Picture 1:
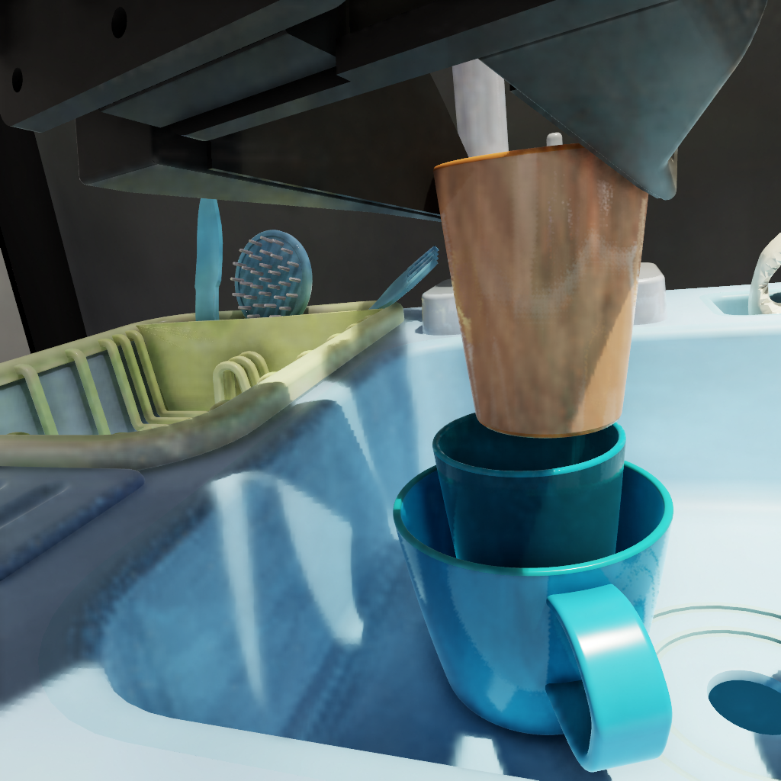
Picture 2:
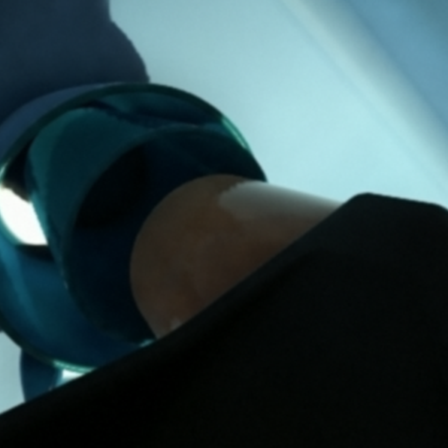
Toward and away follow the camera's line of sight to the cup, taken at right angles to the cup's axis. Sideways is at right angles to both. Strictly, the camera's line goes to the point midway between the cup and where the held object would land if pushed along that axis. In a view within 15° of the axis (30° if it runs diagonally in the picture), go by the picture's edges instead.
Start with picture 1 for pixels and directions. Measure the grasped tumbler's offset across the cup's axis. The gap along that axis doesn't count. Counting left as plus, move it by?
4.7 mm
